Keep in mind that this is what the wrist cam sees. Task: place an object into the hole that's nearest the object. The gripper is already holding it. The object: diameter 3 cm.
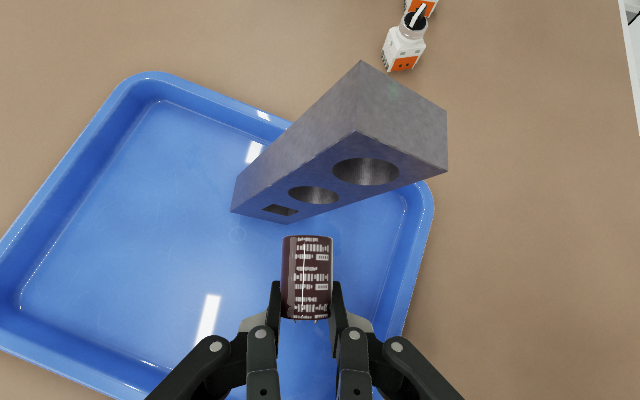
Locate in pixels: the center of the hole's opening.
(313, 195)
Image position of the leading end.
(307, 237)
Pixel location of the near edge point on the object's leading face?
(308, 234)
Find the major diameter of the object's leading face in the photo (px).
50
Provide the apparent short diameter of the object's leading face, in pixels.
5
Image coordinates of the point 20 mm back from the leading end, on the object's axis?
(306, 272)
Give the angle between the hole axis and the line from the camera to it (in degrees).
71
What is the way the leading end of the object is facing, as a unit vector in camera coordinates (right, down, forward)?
[0.02, -0.98, 0.22]
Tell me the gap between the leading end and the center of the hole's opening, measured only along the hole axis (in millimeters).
31
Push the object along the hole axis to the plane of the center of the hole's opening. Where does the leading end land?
(313, 189)
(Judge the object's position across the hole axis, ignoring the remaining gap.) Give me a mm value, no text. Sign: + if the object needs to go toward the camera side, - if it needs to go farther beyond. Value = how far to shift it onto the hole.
-13
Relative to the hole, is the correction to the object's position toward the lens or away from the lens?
Away from the lens
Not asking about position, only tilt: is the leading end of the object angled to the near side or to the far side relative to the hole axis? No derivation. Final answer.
Near side
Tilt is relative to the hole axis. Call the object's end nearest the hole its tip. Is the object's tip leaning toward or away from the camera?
It's leaning toward the camera.
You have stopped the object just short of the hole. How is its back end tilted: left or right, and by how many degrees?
Right, 5°
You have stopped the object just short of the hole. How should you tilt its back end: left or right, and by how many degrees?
Left, 5°
